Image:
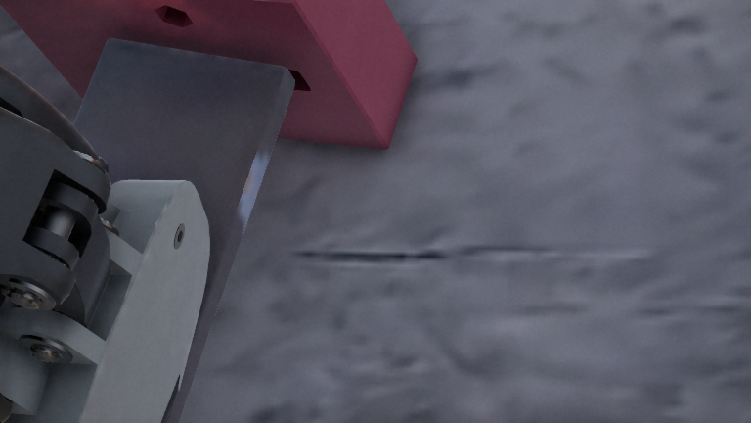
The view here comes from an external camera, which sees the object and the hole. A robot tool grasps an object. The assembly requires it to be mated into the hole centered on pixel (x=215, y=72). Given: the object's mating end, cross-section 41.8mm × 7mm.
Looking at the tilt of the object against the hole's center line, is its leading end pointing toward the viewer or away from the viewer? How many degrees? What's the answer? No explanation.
1 degree toward
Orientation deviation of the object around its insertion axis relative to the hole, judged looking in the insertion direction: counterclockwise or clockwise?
clockwise
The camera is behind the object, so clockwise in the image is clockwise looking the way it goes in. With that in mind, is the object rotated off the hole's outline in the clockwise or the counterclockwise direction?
It's rotated off in the clockwise direction.
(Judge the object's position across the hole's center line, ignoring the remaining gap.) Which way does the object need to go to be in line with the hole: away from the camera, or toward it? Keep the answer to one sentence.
It needs to go away from the camera.
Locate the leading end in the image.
(201, 56)
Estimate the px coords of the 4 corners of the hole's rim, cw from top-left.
(120, 54), (298, 70), (312, 91), (137, 74)
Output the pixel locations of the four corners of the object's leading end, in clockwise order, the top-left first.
(107, 34), (288, 60), (298, 78), (119, 52)
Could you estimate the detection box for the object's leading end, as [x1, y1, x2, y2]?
[107, 34, 298, 78]
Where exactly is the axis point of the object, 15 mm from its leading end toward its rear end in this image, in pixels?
(177, 119)
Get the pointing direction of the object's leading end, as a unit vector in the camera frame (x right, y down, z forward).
[0.29, -0.88, 0.37]
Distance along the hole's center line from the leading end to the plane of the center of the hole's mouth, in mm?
3 mm
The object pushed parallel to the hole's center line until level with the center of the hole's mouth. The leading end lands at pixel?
(206, 43)
